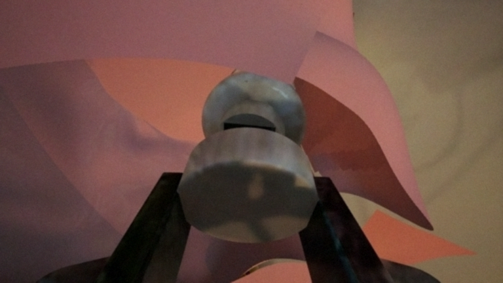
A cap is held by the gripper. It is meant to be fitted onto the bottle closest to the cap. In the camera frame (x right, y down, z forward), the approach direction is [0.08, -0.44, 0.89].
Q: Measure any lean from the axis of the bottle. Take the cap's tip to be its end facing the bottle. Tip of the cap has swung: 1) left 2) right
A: 1
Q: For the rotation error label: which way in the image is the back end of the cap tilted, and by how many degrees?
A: Right, 4.6°
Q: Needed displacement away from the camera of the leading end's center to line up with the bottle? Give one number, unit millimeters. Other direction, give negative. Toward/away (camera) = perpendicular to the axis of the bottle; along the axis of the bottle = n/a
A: +2.4
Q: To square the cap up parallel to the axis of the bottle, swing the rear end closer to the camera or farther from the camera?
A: Closer
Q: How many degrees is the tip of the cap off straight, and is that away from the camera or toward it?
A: 13.0°, toward the camera
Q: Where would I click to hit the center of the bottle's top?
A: (248, 148)
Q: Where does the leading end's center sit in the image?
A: (248, 176)
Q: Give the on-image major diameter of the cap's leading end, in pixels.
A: 124
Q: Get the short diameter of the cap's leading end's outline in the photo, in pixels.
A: 83
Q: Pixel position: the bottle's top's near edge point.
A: (253, 113)
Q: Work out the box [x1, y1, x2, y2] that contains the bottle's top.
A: [212, 113, 284, 178]
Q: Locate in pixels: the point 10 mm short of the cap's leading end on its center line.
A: (247, 203)
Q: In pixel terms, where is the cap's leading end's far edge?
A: (241, 210)
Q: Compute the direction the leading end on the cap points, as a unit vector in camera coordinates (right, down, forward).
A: [0.03, -0.64, 0.77]
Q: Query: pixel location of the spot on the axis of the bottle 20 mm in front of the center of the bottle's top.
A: (242, 175)
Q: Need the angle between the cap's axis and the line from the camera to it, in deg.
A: 49.3
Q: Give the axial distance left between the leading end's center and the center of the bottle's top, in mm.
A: 23.1
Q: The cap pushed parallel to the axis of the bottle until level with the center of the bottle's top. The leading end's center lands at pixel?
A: (253, 144)
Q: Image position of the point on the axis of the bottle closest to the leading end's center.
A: (241, 181)
